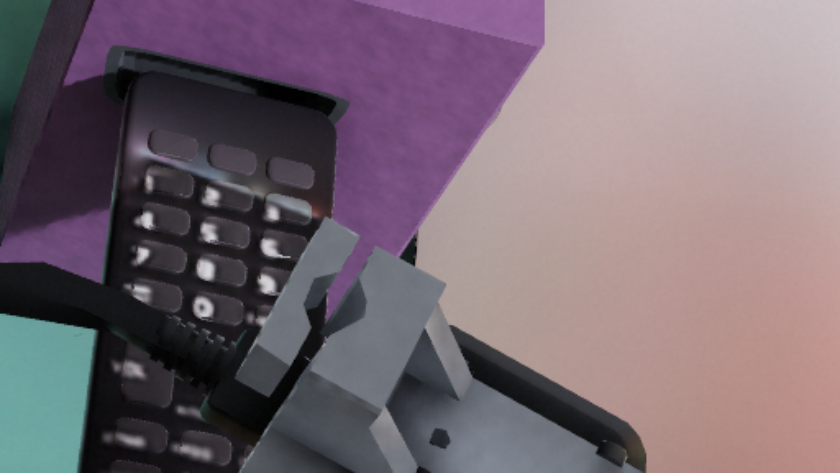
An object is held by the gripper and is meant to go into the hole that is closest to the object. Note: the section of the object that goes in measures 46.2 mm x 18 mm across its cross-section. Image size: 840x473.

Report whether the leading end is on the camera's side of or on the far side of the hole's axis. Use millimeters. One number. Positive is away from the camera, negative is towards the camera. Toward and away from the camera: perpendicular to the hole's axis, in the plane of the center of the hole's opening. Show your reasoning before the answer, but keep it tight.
Leading end at [228, 108], hole at [221, 98]
Gap along the axis ≈ 0.1 mm
Pushed straight in, it lands at [228, 108]
Its miss has a component of 8.8 px away from the camera
Scale that way ≈ 2.73 px/mm
Offset = 8.8 / 2.73 = 3.2 mm
Answer: 3.2

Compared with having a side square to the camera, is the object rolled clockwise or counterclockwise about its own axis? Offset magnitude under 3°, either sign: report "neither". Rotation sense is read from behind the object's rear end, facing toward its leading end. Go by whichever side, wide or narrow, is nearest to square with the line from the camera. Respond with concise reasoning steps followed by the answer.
Across its leading end, its midline runs from [134, 85] to [319, 130]
Square to the camera, that would run from [131, 98] to [324, 118]
So it's rolled about 13° clockwise
Answer: Clockwise

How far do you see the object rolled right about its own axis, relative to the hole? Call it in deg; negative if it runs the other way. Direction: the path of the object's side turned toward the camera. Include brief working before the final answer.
Across its leading end, its midline runs from [134, 85] to [319, 130]
Matched to the hole, that would run from [133, 86] to [320, 130]
So it's rolled about 1° right
Answer: 1
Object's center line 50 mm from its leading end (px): [208, 308]
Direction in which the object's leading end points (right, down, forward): [0.03, -0.84, 0.54]
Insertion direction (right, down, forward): [0.03, -0.84, 0.54]
